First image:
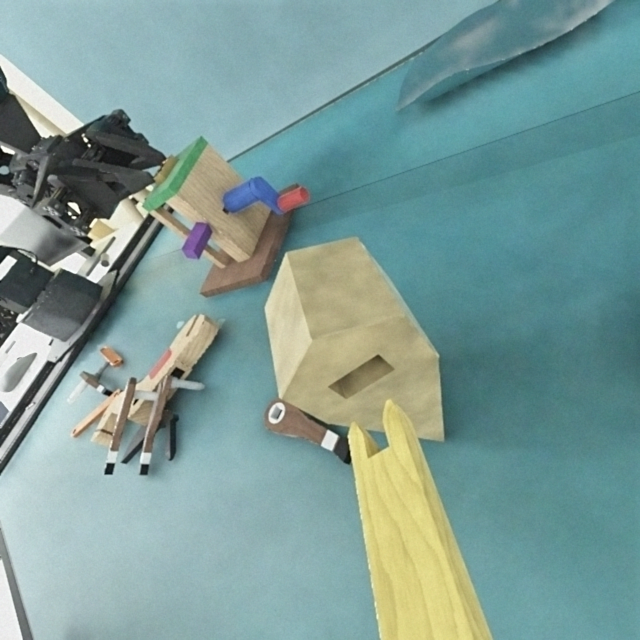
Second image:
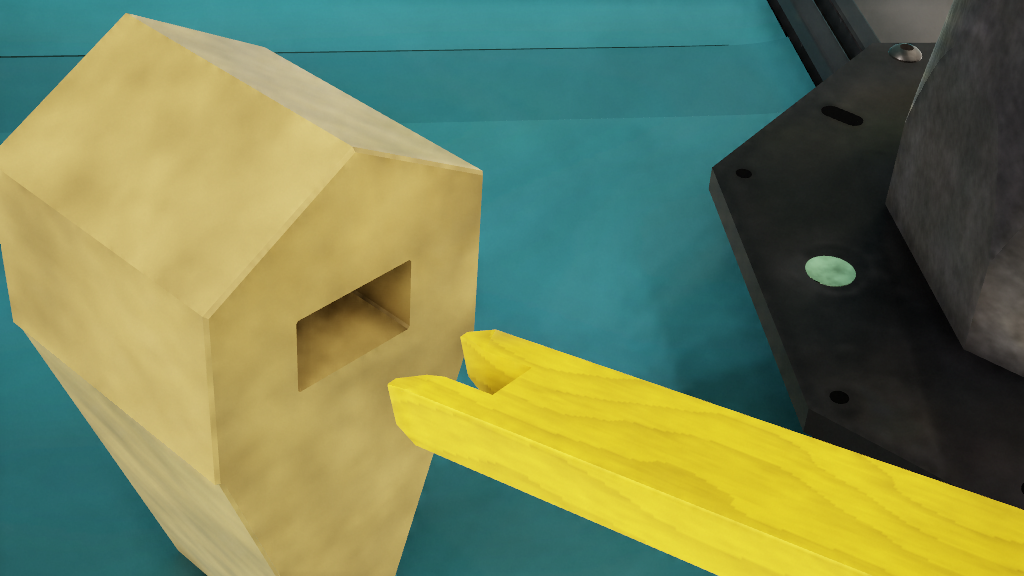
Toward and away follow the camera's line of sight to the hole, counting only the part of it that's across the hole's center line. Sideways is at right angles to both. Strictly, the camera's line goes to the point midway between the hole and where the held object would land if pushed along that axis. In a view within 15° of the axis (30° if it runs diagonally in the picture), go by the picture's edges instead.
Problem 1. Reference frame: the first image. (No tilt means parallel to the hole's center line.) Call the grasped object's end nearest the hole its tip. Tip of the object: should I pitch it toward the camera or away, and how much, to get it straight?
Toward, 14.2°

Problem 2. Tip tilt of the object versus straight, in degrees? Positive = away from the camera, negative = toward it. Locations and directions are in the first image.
+14.2°

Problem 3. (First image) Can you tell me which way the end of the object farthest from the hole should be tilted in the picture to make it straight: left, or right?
Right

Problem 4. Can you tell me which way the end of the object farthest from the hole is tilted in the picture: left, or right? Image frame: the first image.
Left

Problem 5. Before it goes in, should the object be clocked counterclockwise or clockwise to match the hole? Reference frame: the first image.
clockwise

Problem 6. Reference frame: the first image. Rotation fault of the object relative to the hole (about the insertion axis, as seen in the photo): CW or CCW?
CCW
